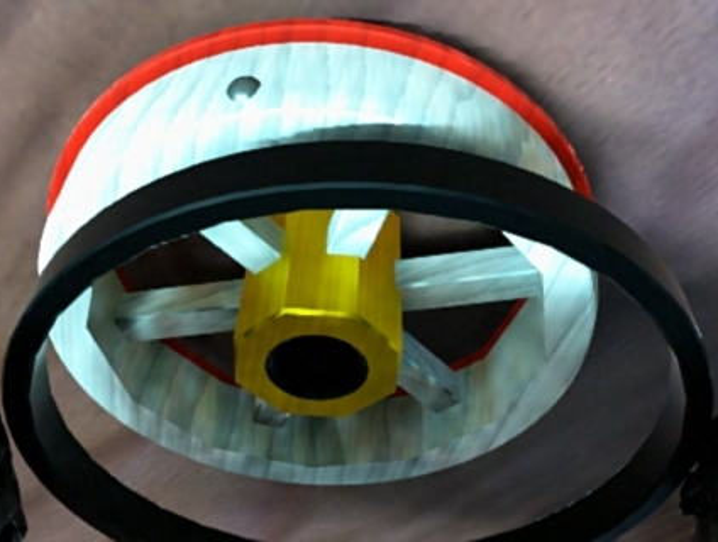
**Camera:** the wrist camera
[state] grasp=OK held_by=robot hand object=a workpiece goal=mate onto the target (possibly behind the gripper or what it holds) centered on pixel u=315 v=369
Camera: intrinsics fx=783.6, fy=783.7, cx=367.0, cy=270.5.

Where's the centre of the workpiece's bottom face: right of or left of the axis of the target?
right
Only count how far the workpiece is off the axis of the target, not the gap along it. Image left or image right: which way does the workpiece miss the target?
Image right
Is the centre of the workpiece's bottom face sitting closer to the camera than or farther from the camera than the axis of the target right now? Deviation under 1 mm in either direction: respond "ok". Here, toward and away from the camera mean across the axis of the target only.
ok
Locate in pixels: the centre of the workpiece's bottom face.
(358, 409)
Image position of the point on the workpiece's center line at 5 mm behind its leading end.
(357, 447)
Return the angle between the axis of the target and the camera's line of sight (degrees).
51.2°
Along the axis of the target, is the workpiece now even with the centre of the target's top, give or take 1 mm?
no
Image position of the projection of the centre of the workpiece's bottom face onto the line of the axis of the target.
(312, 406)
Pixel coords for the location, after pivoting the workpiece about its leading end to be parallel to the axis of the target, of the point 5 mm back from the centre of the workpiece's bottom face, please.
(357, 447)
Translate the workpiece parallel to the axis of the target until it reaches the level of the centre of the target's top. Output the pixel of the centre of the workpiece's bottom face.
(359, 372)
